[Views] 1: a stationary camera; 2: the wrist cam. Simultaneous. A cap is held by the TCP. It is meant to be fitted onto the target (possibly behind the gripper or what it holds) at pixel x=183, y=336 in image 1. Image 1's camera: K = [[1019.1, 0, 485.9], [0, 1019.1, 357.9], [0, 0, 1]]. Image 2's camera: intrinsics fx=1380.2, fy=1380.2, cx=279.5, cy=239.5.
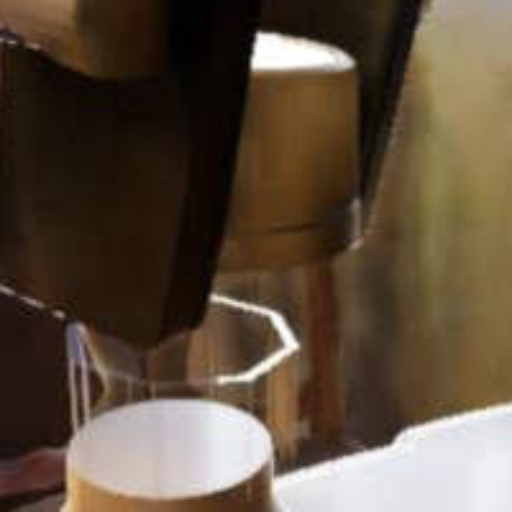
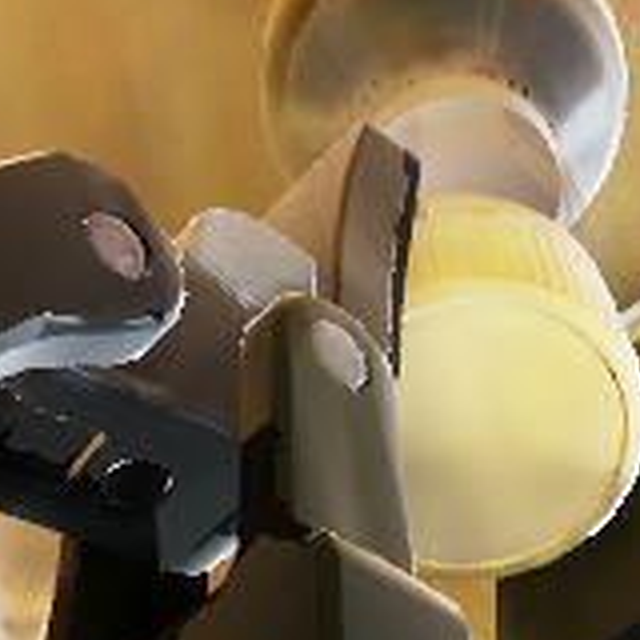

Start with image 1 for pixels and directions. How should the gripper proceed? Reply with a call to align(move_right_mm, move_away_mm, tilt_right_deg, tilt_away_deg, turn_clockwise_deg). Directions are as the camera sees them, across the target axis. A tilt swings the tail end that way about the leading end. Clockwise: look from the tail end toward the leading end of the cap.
align(-3.6, 2.4, 1, -1, 0)
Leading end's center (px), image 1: [214, 225]
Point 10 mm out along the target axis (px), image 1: [182, 259]
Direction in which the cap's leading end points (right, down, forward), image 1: [-0.09, 0.91, 0.40]
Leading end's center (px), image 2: [450, 343]
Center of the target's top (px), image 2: [467, 256]
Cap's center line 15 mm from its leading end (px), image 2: [464, 415]
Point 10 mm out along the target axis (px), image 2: [474, 294]
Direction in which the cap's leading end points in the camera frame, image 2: [0.03, -0.38, 0.93]
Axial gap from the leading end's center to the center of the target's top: 15.2 mm
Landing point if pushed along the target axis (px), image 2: [441, 283]
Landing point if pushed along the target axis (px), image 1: [214, 344]
